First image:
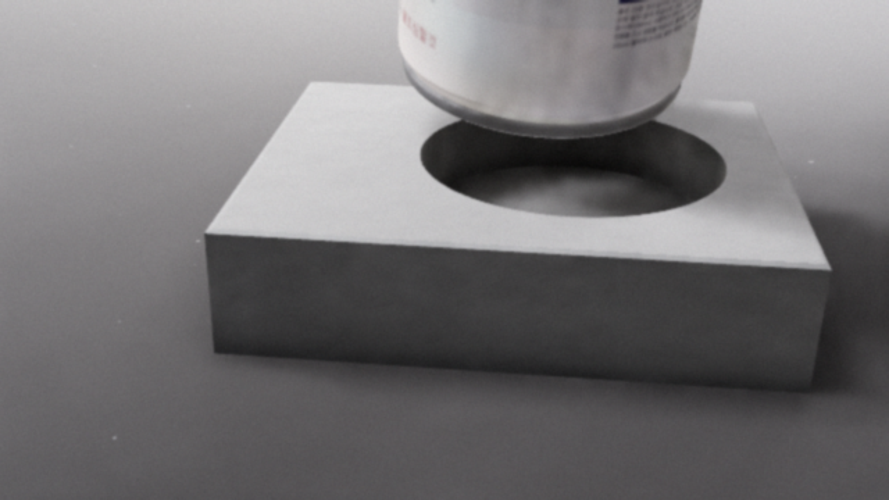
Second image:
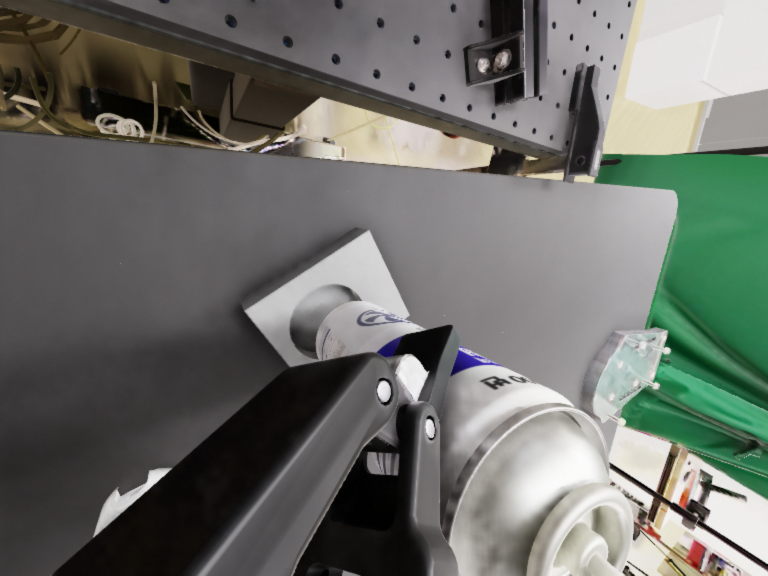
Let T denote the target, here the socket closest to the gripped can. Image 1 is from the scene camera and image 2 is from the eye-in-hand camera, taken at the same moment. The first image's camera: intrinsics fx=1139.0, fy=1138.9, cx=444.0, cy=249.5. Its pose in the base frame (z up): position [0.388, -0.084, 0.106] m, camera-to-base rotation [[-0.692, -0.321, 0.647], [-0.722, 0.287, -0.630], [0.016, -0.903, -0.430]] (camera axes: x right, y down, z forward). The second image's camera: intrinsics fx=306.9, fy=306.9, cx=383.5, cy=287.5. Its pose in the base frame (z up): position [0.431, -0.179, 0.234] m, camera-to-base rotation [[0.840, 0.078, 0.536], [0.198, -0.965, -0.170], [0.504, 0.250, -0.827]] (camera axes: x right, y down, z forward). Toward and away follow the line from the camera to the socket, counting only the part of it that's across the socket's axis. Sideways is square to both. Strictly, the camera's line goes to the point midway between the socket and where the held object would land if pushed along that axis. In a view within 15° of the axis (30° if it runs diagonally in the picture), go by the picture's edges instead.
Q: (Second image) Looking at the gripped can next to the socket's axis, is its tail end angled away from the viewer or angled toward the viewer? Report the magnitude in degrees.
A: Toward, 12°
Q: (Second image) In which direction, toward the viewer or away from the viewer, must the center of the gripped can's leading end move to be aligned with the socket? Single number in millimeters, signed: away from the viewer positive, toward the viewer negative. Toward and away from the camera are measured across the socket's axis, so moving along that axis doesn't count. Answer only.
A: -17.3
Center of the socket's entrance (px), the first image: (571, 156)
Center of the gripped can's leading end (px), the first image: (541, 67)
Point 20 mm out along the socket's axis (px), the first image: (578, 59)
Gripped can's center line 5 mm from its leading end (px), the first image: (543, 45)
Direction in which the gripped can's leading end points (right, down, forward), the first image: [-0.04, 0.80, 0.60]
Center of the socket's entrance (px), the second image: (329, 322)
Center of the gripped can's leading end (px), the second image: (354, 338)
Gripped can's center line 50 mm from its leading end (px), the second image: (377, 360)
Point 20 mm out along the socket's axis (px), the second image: (340, 332)
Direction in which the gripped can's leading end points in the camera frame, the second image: [-0.38, -0.12, 0.92]
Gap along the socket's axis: 13.4 mm
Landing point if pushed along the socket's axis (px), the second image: (347, 332)
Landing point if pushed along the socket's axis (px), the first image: (537, 127)
